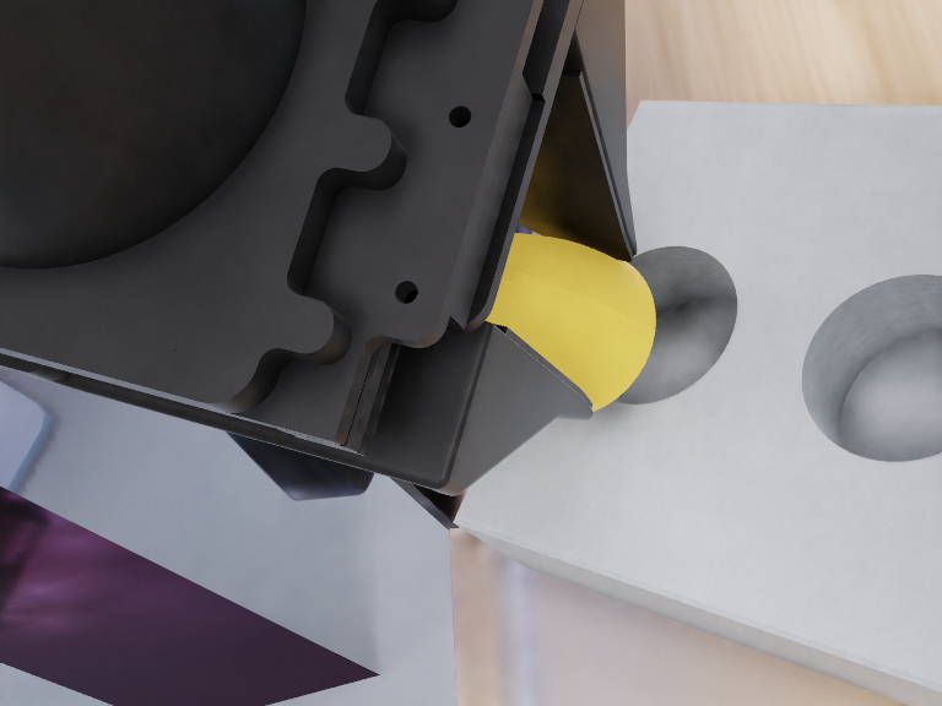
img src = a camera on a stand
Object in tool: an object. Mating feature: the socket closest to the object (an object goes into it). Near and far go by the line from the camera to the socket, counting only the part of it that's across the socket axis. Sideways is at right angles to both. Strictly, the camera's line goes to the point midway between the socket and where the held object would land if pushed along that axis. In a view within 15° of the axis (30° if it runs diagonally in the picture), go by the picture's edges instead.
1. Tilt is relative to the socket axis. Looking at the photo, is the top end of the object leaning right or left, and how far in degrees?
Left, 7°
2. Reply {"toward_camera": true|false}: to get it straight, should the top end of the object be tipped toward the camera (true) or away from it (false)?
{"toward_camera": false}
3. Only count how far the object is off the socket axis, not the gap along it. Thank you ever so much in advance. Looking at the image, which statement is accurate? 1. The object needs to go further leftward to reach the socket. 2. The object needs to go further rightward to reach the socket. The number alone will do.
2
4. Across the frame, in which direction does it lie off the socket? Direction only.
left
